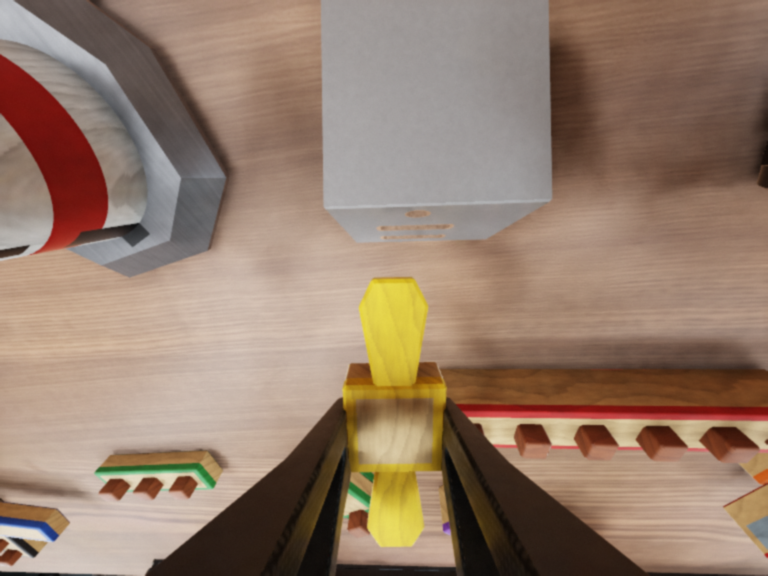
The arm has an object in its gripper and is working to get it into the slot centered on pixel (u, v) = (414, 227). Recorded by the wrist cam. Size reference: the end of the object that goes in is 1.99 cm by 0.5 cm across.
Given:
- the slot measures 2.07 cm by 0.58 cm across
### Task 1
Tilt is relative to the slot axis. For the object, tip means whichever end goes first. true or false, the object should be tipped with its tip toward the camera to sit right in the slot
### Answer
false
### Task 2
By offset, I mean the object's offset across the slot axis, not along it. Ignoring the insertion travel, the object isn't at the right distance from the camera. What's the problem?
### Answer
It's too close to the camera.
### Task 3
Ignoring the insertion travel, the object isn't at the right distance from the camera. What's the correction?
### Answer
Move it farther from the camera.
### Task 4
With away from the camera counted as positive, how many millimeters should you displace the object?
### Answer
5.4 mm
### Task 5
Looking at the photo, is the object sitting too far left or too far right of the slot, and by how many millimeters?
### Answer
Too far left, 6.6 mm
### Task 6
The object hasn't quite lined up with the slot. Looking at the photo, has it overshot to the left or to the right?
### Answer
It has overshot to the left.
